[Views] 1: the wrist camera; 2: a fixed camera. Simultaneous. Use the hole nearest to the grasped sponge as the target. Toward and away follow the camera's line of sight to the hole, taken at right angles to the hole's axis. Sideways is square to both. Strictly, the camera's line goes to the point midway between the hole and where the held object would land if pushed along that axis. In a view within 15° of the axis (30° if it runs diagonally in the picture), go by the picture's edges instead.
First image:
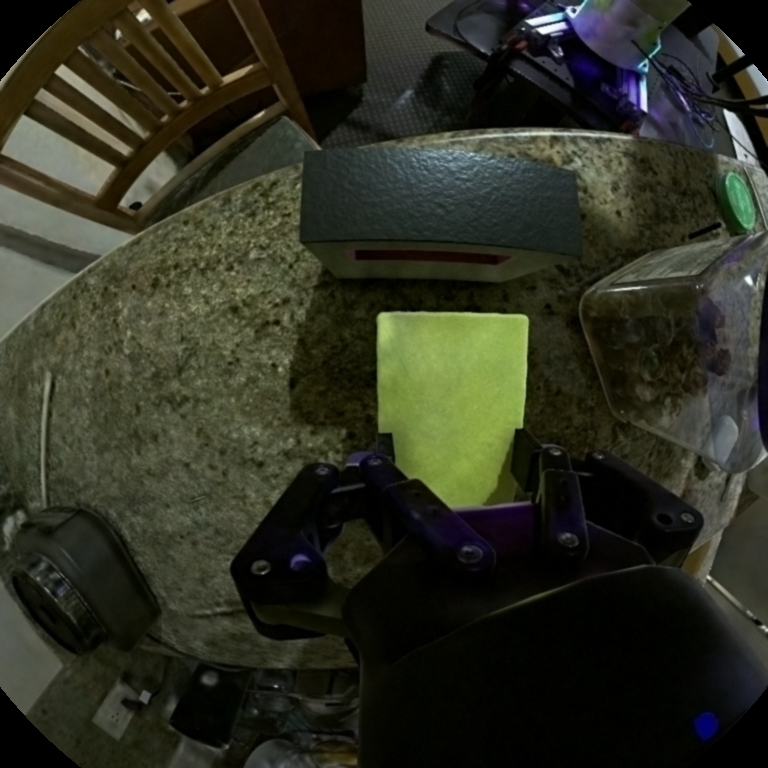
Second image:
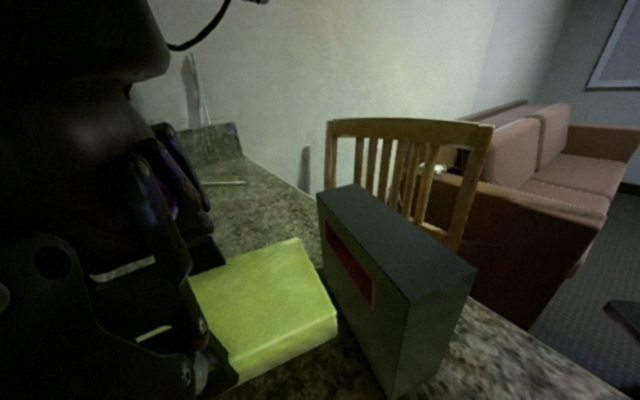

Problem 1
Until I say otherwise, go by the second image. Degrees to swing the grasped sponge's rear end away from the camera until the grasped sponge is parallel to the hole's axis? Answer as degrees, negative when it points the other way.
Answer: 0

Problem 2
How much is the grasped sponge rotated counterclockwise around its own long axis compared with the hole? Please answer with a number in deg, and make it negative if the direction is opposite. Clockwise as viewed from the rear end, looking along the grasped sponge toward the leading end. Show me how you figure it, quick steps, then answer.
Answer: Across its leading end, its midline runs from (300, 246) to (339, 323)
Matched to the hole, that would run from (300, 246) to (339, 323)
So it's rolled about 0°
Answer: 0

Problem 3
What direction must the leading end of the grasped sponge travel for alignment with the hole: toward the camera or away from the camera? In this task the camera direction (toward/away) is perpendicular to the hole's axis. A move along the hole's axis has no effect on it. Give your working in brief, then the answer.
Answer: The second image: leading end at (316, 277), hole at (344, 255)
The first image: leading end at (451, 312), hole at (431, 256)
Let g be the gap along the axis, d the offset away from the second image's camera, and s the offset downward in the second image
s ≈ 7.0 mm
In the second image it looks 22.3 mm out along the axis: 0.95 g + 0.31 d - 0.01 s = 22.3
In the first image it looks 9.5 mm across the axis (right is positive): -0.76 d + 0.65 s = 9.5
Solving: g = 25.7 mm, d = -6.5 mm
Answer: Away

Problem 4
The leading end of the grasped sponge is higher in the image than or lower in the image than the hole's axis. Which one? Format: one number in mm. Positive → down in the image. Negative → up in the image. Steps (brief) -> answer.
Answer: Leading end at (316, 277), hole at (344, 255)
Gap along the axis ≈ 25.7 mm
Pushed straight in, it lands at (350, 264)
Its miss has a component of 10.3 px down in the image
Scale that way ≈ 1.47 px/mm
Offset = 10.3 / 1.47 = 7.0 mm
Answer: 7.0
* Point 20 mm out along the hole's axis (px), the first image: (431, 299)
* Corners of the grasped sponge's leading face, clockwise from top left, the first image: (377, 311), (529, 314), (511, 314), (378, 312)
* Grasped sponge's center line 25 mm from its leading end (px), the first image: (451, 366)
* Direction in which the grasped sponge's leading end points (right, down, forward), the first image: [-0.01, -0.98, -0.18]
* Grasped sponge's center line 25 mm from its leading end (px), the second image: (278, 291)
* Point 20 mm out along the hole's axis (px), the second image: (318, 265)
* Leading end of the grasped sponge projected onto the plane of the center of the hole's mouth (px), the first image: (451, 257)
